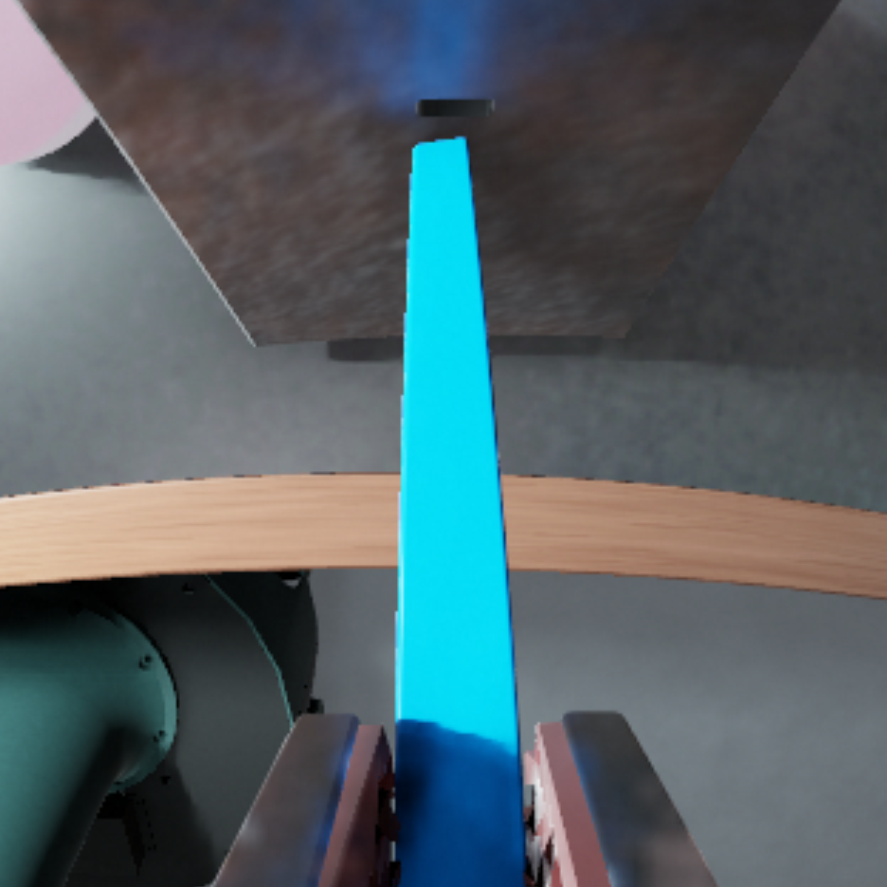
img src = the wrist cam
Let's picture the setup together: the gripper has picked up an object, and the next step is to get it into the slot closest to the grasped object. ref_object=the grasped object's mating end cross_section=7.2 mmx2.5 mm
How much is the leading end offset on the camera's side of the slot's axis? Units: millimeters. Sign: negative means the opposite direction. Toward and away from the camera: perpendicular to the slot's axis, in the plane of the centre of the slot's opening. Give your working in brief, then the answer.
Leading end at (441, 144), slot at (454, 107)
Gap along the axis ≈ 3.4 mm
Pushed straight in, it lands at (440, 121)
Its miss has a component of 13.5 px away from the camera
Scale that way ≈ 4.72 px/mm
Offset = 13.5 / 4.72 = 2.9 mm
Final answer: -2.9

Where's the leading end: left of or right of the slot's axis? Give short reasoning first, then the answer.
Leading end at (441, 144), slot at (454, 107)
Gap along the axis ≈ 3.4 mm
Pushed straight in, it lands at (440, 121)
Its miss has a component of 14.8 px left
Scale that way ≈ 9.14 px/mm
Offset = 14.8 / 9.14 = 1.6 mm
Final answer: left

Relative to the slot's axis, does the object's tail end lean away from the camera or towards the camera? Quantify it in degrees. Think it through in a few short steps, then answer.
If it were straight, the object would be seen about 56° from end-on
It's seen about 47° from end-on
Its tail end leans 56 - 47 = 9° towards the camera, so its leading end points away from the camera
Final answer: 9° towards

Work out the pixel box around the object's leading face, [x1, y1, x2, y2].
[413, 136, 468, 151]

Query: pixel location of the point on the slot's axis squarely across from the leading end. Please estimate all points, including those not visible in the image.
(455, 130)

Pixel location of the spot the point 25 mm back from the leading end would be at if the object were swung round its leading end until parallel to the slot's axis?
(446, 336)
